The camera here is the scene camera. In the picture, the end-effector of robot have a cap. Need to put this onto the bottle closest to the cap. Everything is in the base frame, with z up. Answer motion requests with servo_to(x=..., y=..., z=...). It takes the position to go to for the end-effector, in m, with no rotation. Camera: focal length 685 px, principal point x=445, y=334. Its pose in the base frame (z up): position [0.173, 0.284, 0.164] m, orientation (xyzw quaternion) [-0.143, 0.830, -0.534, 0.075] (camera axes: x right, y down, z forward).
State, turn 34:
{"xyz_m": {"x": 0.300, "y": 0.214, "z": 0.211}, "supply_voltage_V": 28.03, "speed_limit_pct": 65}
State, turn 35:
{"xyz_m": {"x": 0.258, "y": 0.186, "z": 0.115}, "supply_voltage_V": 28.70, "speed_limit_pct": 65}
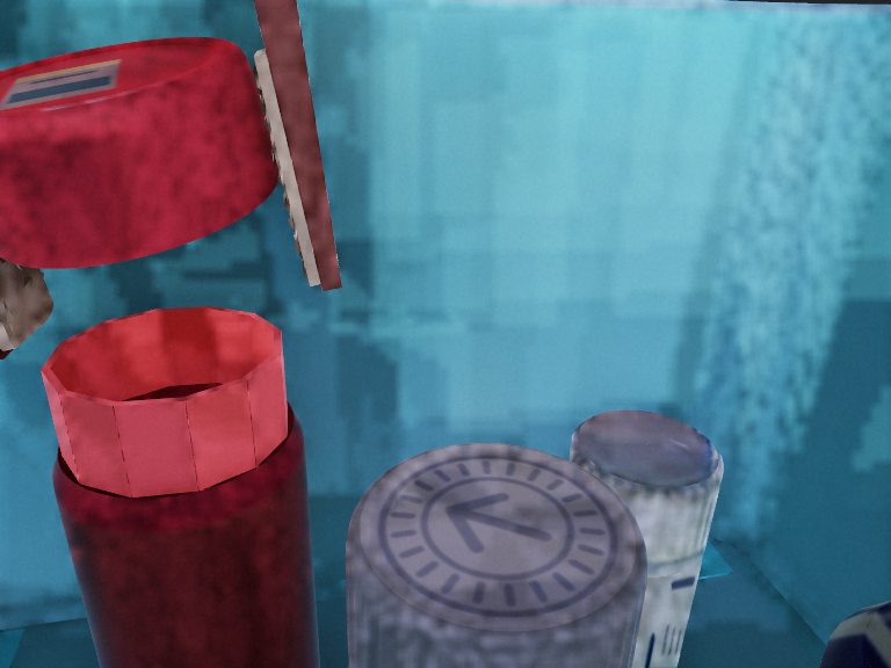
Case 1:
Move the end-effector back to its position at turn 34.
servo_to(x=0.300, y=0.214, z=0.211)
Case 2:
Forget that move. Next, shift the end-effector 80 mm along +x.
servo_to(x=0.338, y=0.186, z=0.115)
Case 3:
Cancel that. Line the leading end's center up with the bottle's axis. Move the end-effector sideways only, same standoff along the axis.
servo_to(x=0.256, y=0.188, z=0.115)
